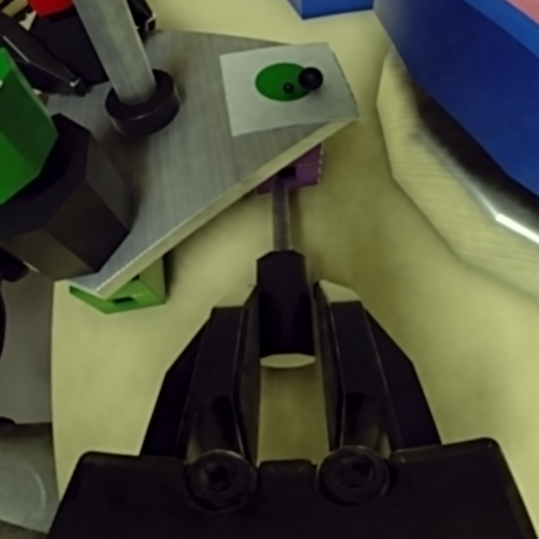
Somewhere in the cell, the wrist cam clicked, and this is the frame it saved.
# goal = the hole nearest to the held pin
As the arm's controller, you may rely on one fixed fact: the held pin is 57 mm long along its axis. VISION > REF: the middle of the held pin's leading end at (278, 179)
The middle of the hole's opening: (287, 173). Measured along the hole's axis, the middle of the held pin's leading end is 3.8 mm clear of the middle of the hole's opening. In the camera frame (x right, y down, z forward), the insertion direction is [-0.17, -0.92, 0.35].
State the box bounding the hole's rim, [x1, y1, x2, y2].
[277, 166, 296, 180]
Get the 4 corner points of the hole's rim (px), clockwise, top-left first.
(277, 169), (296, 166), (296, 177), (278, 180)
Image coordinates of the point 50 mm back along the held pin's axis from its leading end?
(285, 334)
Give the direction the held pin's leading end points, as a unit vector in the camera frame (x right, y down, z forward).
[-0.03, -0.89, 0.45]
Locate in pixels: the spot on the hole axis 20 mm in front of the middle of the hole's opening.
(299, 227)
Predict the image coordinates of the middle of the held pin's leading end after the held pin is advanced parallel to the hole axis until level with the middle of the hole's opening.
(276, 169)
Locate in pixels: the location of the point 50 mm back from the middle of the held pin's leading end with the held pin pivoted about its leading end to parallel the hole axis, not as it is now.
(311, 336)
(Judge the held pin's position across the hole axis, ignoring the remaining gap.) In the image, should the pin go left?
No
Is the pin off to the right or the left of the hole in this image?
The left
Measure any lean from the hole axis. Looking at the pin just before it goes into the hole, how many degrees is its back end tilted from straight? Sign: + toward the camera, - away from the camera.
+7°
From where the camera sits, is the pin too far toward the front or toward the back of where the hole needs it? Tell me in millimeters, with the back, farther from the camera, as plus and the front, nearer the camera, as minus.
-3.5 mm
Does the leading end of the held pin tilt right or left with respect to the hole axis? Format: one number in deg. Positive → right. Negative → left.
7
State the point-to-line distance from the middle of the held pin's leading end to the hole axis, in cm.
0.47 cm
